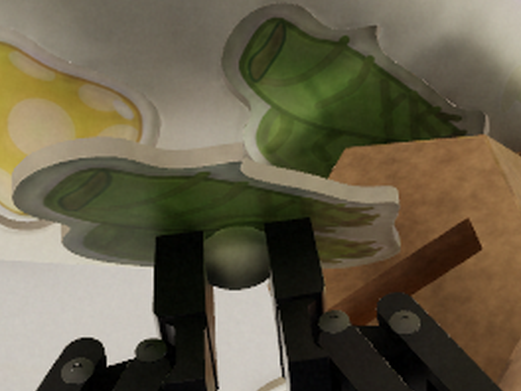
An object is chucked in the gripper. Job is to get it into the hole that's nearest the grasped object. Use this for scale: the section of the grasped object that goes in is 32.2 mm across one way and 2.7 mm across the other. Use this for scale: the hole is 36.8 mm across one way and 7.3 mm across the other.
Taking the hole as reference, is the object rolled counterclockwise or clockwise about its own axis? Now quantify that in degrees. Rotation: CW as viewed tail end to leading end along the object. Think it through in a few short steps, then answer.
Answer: Across its leading end, its midline runs from (381, 246) to (383, 260)
Matched to the hole, that would run from (380, 247) to (385, 259)
So it's rolled about 16° clockwise
Answer: 16 degrees clockwise

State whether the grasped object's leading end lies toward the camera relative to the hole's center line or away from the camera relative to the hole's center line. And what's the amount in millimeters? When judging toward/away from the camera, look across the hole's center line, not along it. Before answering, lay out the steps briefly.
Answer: Leading end at (382, 253), hole at (398, 282)
Gap along the axis ≈ 5.3 mm
Pushed straight in, it lands at (397, 259)
Its miss has a component of 9.0 px away from the camera
Scale that way ≈ 4.33 px/mm
Offset = 9.0 / 4.33 = 2.1 mm
Answer: 2.1 mm away

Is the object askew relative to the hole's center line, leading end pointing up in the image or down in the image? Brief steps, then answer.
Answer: Leading end at (382, 253)
50 mm back along its center line: (198, 207)
If it were straight, that would be at (204, 186)
The difference has a component of 21.9 px down in the image
At about 6.62 px/mm, that's 21.9 / 6.62 = 3.3 mm
Its tail end leans asin(3.3 / 50) = 4° that way, so its leading end points up in the image
Answer: up
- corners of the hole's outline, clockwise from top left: (320, 313), (468, 216), (483, 249), (331, 346)
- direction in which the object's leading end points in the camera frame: [0.56, 0.23, 0.79]
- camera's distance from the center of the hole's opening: 20.9 cm
